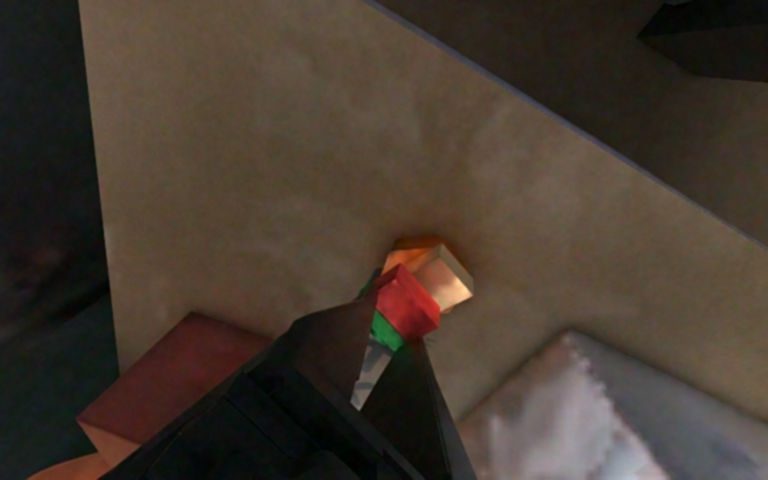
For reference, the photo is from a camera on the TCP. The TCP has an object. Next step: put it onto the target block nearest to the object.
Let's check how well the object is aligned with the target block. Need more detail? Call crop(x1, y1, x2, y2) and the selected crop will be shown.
crop(310, 160, 540, 390)
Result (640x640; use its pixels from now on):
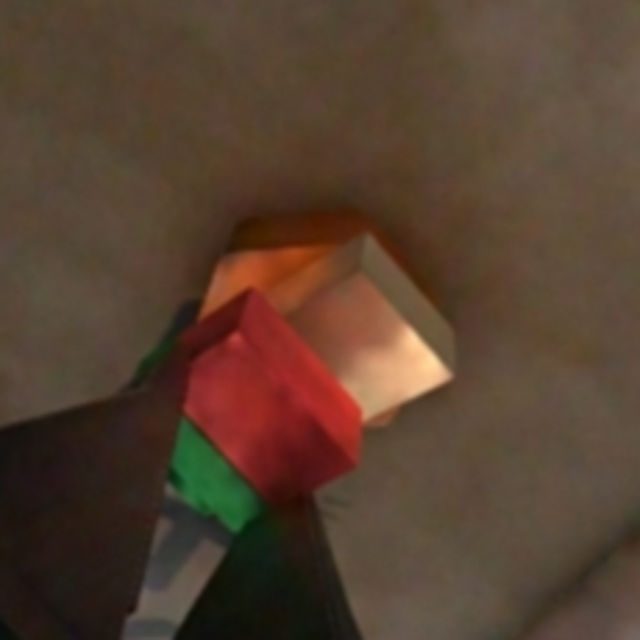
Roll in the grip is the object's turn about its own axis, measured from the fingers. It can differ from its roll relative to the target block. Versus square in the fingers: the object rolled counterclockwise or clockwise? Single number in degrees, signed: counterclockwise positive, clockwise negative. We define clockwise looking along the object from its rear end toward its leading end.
0
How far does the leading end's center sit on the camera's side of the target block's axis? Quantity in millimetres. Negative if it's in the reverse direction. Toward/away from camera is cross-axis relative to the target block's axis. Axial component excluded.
8
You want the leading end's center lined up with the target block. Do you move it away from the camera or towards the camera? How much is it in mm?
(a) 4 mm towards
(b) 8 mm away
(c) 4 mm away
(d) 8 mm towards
b
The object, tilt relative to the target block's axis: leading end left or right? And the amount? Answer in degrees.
left, 1°
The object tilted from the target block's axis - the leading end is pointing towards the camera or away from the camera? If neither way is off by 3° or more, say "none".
away
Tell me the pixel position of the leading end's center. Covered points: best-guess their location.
(250, 383)
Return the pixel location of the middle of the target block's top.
(288, 389)
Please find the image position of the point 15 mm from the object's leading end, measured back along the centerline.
(236, 434)
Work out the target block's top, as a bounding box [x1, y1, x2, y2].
[139, 269, 458, 487]
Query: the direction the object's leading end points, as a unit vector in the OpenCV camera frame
[0.21, -0.41, 0.89]
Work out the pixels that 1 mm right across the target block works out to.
5.1
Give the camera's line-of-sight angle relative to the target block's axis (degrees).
42°
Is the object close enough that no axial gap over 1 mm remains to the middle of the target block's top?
no
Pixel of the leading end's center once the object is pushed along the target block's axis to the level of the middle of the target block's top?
(261, 348)
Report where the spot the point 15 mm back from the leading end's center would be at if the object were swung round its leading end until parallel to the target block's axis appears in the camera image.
(233, 441)
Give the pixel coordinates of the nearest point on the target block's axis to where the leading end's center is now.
(279, 426)
